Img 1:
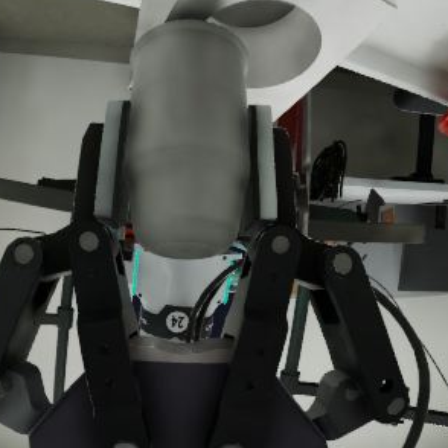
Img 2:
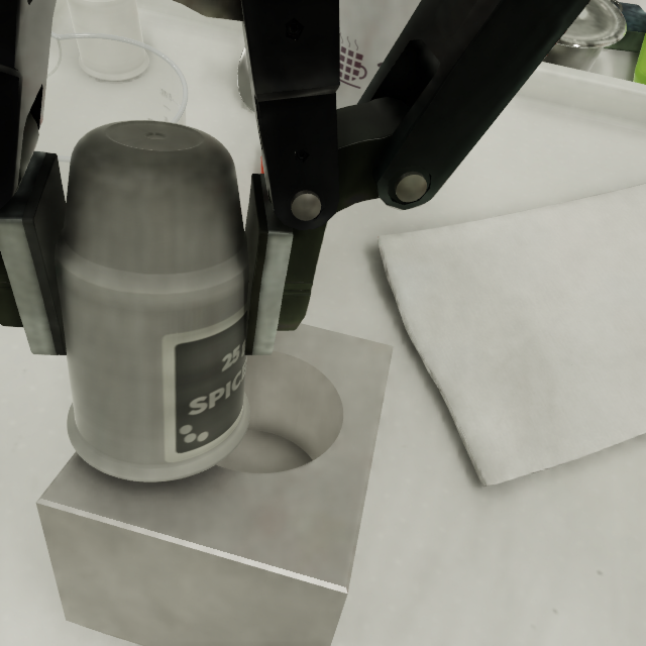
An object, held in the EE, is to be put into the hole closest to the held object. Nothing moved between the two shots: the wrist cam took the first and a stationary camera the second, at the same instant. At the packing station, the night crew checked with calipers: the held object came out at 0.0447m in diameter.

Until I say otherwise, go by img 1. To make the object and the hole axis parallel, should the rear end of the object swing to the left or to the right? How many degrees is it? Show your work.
Leading end at (189, 61)
50 mm back along its center line: (186, 181)
If it were straight, that would be at (186, 183)
The difference has a component of 1.1 px to the right
At about 3.25 px/mm, that's 1.1 / 3.25 = 0.3 mm
Its rear end leans asin(0.3 / 50) = 0° that way
Final answer: 0 deg

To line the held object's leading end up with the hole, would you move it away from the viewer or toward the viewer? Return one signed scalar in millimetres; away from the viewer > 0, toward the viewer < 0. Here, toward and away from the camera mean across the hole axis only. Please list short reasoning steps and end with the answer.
Img 1: leading end at (189, 61), hole at (258, 48)
Img 2: leading end at (162, 417), hole at (258, 403)
Let g be the gap along the axis, d the offset away from img 1's camera, and s the offset to the right in img 1
s ≈ -26.1 mm
In img 1 it looks 1.4 mm out along the axis: 0.73 g + 0.68 d + 0.08 s = 1.4
In img 2 it looks -5.7 mm out along the axis: 0.71 g - 0.67 d + 0.21 s = -5.7
Solving: g = 2.3 mm, d = 2.7 mm
Final answer: -2.7

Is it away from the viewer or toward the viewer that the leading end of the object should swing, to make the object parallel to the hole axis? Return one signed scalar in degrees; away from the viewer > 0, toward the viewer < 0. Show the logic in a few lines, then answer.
Leading end at (189, 61)
50 mm back along its center line: (186, 181)
If it were straight, that would be at (186, 183)
The difference has a component of 2.0 px toward the viewer
At about 1.4 px/mm, that's 2.0 / 1.4 = 1.4 mm
Its rear end leans asin(1.4 / 50) = 2° that way, so its leading end points away from the viewer
Final answer: -2

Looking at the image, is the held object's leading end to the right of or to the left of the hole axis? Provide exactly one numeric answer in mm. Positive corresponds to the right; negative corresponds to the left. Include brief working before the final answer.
Leading end at (189, 61), hole at (258, 48)
Gap along the axis ≈ 2.2 mm
Pushed straight in, it lands at (189, 56)
Its miss has a component of 69.3 px to the left
Scale that way ≈ 2.65 px/mm
Offset = 69.3 / 2.65 = 26.2 mm
Final answer: -26.2
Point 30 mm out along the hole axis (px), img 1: (266, 115)
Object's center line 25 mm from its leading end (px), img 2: (160, 339)
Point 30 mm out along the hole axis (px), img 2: (268, 317)
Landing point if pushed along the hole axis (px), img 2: (162, 423)
